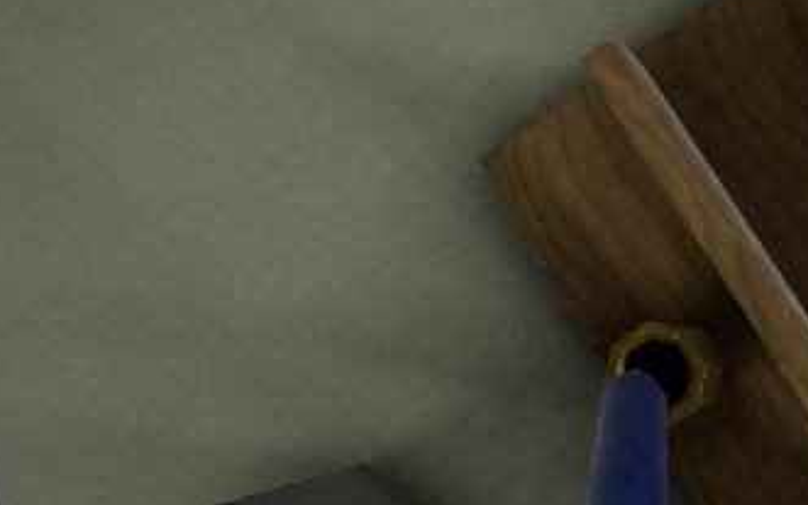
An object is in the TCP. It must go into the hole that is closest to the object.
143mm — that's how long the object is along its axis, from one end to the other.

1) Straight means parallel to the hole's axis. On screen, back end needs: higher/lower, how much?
Higher, 14.4°
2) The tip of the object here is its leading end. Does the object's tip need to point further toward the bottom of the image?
Yes
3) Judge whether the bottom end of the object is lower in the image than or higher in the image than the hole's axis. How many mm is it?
Lower, 0.1 mm
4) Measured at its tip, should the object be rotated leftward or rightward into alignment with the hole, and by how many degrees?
Rightward, 7.9°
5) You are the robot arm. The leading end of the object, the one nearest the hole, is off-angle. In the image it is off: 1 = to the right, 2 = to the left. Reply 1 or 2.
2
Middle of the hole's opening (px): (655, 374)
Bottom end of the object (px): (635, 375)
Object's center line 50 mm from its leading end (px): (628, 482)
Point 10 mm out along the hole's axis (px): (646, 377)
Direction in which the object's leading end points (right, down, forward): [0.01, -0.18, 0.98]
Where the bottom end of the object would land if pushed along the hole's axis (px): (635, 375)
